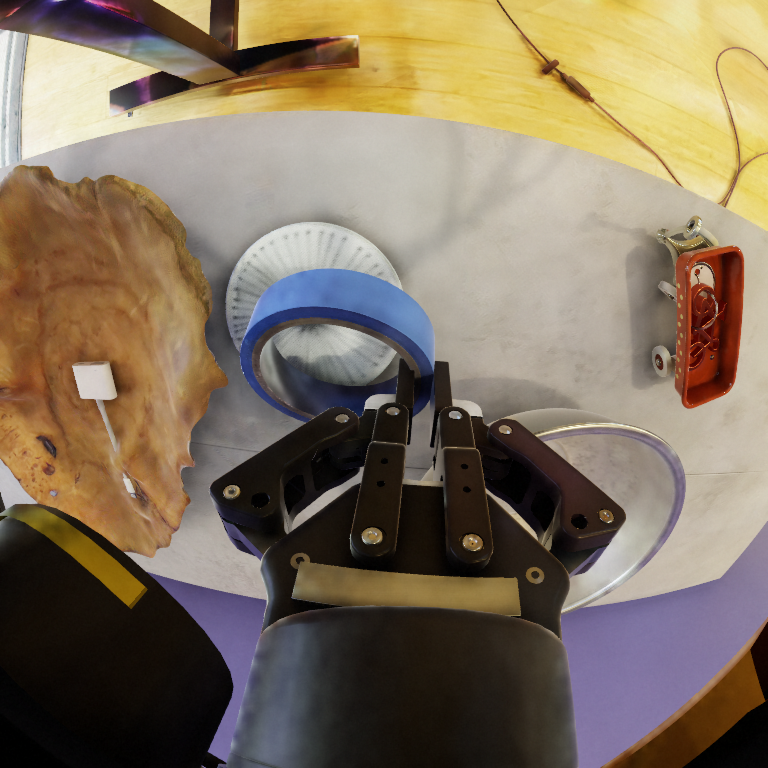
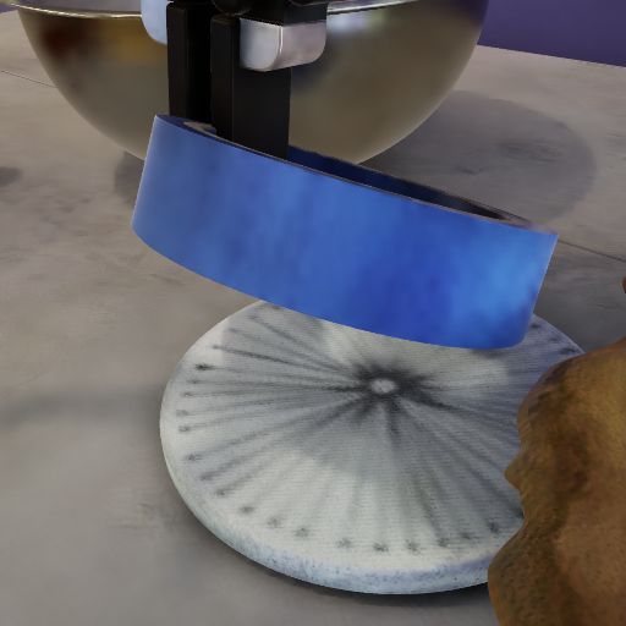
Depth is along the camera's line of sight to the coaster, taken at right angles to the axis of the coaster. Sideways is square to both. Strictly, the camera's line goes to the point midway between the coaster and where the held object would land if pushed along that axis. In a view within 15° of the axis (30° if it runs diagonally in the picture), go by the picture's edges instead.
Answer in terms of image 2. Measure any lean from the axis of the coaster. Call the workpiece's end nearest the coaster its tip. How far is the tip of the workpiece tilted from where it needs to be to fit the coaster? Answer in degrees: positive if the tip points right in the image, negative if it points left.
-17°

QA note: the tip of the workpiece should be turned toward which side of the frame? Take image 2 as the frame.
Right

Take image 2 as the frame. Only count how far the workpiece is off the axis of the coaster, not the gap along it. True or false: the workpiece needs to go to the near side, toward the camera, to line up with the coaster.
True

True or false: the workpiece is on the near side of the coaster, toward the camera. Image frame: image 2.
False

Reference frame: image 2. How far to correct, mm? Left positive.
-12 mm

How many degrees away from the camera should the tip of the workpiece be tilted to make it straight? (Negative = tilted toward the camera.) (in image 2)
19°

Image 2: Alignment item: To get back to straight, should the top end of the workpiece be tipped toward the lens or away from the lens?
The top end should be tipped 19° toward the lens.

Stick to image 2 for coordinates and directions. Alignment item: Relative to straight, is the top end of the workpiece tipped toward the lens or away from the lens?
The top end is tipped 19° away from the lens.
